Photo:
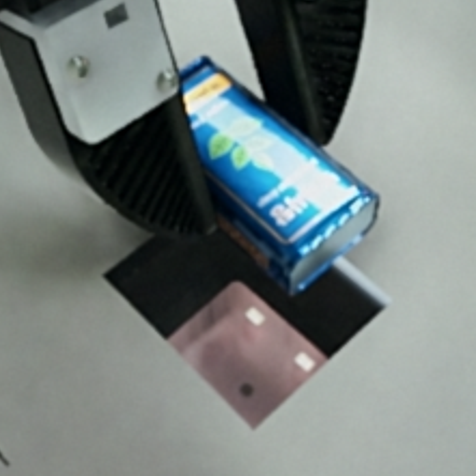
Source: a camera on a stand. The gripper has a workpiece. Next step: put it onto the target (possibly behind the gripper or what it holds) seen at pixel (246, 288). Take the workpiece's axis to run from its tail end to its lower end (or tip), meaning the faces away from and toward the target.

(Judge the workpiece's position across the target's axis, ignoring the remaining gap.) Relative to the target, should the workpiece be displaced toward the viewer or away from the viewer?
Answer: Toward the viewer
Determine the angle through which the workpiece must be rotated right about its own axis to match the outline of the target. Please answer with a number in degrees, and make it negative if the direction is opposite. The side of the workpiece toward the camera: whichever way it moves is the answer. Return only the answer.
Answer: 0
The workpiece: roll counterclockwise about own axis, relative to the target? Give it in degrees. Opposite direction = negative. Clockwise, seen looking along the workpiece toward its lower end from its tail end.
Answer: 0
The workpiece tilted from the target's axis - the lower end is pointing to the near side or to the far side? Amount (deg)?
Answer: 0°
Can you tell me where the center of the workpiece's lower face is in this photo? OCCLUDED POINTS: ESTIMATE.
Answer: [246, 186]
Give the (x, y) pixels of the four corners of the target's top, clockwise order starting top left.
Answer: [99, 276], [240, 168], [395, 300], [254, 432]
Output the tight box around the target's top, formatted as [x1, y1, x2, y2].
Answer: [99, 168, 395, 432]
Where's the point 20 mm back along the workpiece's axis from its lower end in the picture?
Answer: [246, 149]
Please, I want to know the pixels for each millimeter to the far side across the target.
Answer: 2.8
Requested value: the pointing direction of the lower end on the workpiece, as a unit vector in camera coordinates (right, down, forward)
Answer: [-0.03, 0.62, 0.78]
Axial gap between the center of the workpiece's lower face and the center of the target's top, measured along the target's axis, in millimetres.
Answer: 13 mm
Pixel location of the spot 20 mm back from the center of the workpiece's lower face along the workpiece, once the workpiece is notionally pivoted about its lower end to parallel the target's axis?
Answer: [246, 149]
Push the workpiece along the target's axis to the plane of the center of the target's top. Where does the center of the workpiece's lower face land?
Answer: [246, 208]
